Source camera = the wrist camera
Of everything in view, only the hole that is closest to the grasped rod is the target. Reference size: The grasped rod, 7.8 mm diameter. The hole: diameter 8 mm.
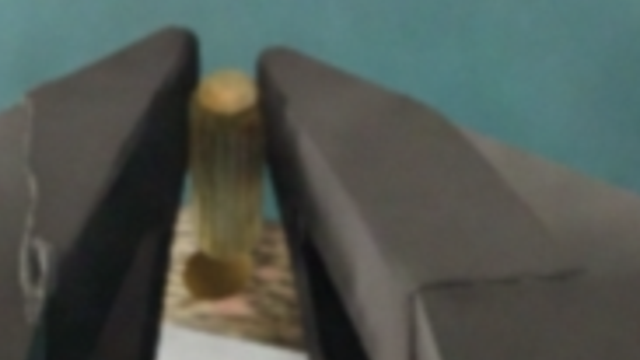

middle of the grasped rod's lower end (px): (226, 239)
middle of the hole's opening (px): (217, 271)
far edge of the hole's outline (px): (206, 244)
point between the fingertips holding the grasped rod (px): (228, 76)
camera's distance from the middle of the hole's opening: 18.0 cm
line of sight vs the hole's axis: 38°
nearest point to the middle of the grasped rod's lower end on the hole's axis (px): (209, 254)
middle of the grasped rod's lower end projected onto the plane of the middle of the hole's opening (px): (233, 256)
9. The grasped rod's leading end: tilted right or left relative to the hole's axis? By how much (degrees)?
left, 14°
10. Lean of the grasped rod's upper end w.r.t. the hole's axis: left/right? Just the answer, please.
right
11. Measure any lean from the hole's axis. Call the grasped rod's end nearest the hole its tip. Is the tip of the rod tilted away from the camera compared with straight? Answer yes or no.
yes
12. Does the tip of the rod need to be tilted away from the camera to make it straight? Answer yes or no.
no
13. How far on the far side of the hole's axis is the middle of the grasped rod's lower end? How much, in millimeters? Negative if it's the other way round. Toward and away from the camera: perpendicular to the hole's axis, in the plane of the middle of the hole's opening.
+1.0
